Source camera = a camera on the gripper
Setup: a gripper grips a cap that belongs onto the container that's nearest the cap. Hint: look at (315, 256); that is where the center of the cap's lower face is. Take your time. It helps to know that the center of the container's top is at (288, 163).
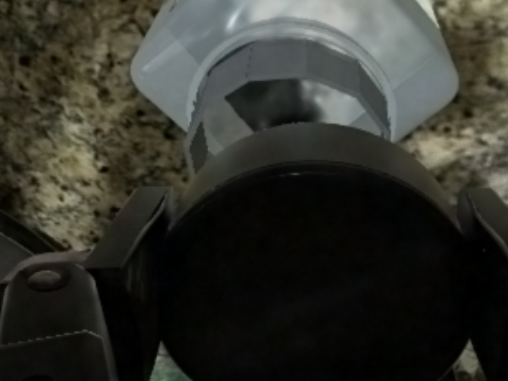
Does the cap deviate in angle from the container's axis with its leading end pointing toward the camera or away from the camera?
away
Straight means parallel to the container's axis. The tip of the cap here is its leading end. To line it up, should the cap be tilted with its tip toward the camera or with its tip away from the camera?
Tilt it 12.3° with its tip toward the camera.
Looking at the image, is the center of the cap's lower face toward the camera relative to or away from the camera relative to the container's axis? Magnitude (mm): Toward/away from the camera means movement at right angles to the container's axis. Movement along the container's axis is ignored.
toward, 3.7 mm
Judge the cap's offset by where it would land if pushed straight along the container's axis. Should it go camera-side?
No.
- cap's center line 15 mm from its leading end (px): (315, 305)
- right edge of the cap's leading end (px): (459, 258)
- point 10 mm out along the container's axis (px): (286, 191)
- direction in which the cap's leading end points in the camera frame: [0.01, -0.35, 0.94]
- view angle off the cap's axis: 34.1°
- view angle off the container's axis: 38.0°
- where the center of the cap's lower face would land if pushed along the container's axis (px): (316, 151)
